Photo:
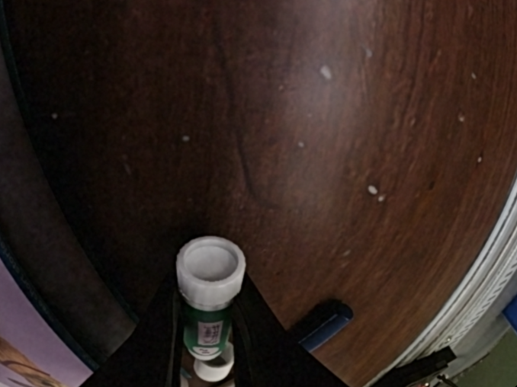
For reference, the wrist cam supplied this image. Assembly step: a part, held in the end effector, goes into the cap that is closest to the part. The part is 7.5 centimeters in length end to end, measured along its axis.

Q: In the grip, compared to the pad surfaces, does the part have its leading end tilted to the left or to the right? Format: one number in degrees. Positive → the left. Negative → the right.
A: 1

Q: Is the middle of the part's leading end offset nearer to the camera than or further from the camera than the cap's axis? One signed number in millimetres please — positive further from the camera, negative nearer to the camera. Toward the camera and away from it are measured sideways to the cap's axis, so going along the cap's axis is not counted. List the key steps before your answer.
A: Leading end at x=205, y=346, cap at x=216, y=352
Gap along the axis ≈ 10.9 mm
Pushed straight in, it lands at x=202, y=355
Its miss has a component of 6.8 px nearer to the camera
Scale that way ≈ 1.61 px/mm
Offset = 6.8 / 1.61 = 4.2 mm
Answer: -4.2

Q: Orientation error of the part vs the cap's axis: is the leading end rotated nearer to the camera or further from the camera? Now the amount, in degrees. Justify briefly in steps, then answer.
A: Leading end at x=205, y=346
50 mm back along its center line: x=208, y=301
If it were straight, that would be at x=220, y=285
The difference has a component of 17.5 px nearer to the camera
At about 2.11 px/mm, that's 17.5 / 2.11 = 8.3 mm
Its tail end leans asin(8.3 / 50) = 10° that way, so its leading end points further from the camera
Answer: 10° further

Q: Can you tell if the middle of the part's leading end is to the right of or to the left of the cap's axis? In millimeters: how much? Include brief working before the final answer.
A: Leading end at x=205, y=346, cap at x=216, y=352
Gap along the axis ≈ 10.9 mm
Pushed straight in, it lands at x=202, y=355
Its miss has a component of 12.4 px to the left
Scale that way ≈ 2.03 px/mm
Offset = 12.4 / 2.03 = 6.1 mm
Answer: 6.1 mm left
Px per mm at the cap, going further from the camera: 1.6
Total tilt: 10°
